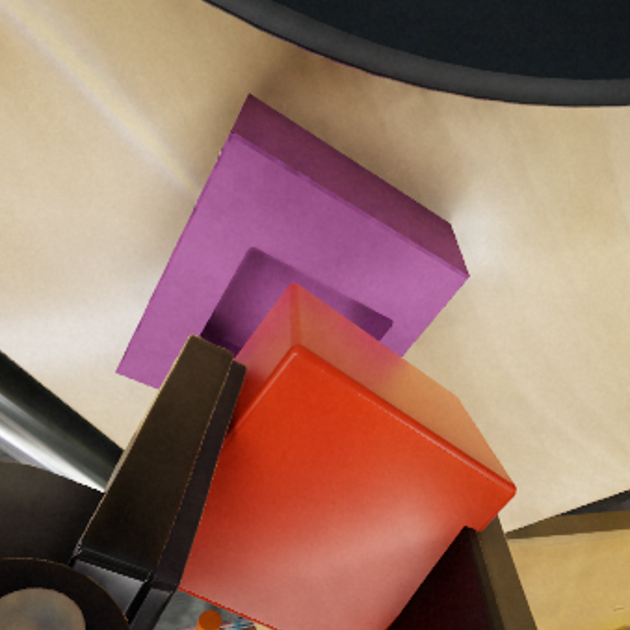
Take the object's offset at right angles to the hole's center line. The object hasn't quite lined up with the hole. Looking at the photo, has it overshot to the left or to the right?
It has overshot to the right.
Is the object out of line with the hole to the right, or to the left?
right
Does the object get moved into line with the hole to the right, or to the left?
left
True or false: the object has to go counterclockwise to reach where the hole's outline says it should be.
True.
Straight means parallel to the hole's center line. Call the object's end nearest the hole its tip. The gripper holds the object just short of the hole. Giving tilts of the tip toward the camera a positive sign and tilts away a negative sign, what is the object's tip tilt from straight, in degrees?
-16.5°
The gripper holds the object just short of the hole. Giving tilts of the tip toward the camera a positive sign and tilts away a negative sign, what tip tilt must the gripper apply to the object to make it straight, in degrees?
+16.5°
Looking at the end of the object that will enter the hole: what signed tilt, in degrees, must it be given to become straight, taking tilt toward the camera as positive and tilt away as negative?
16.5°
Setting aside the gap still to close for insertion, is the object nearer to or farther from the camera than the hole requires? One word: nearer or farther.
nearer
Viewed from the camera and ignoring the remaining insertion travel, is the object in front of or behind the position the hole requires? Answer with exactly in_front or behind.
in_front
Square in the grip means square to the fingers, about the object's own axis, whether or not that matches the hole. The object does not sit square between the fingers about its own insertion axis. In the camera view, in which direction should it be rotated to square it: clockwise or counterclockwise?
Counterclockwise
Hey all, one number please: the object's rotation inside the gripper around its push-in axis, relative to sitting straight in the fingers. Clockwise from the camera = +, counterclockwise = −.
6.0°
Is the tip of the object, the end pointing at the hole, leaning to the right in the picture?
No
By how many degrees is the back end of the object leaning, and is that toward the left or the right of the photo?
3.1°, toward the right.
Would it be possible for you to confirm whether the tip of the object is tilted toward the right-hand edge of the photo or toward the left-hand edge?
It is tilted toward the left-hand edge.
